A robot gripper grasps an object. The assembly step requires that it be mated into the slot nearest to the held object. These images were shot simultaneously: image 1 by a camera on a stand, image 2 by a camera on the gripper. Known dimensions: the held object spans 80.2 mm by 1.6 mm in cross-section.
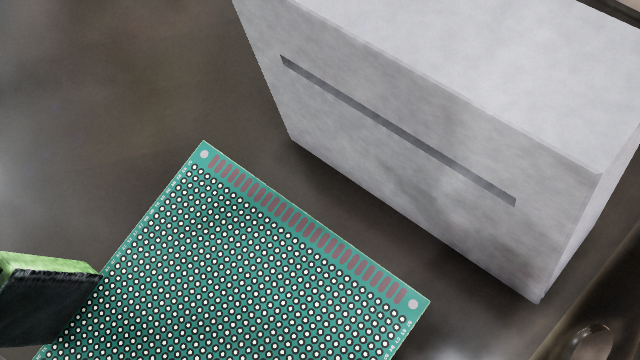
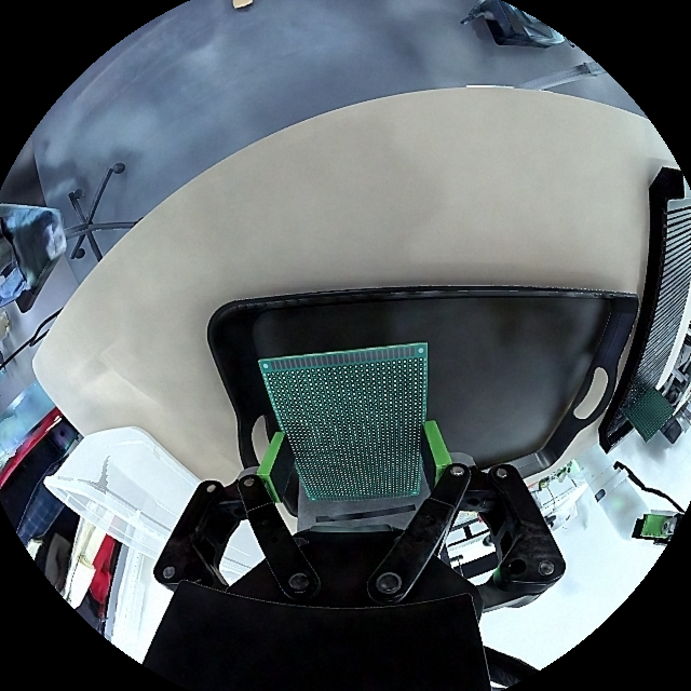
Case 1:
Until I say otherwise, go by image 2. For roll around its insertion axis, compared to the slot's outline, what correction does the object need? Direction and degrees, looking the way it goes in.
Counterclockwise 5°

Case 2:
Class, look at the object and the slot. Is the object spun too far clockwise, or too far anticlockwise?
clockwise

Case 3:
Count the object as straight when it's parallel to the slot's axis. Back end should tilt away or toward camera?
toward

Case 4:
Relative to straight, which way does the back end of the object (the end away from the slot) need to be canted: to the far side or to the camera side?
Camera side
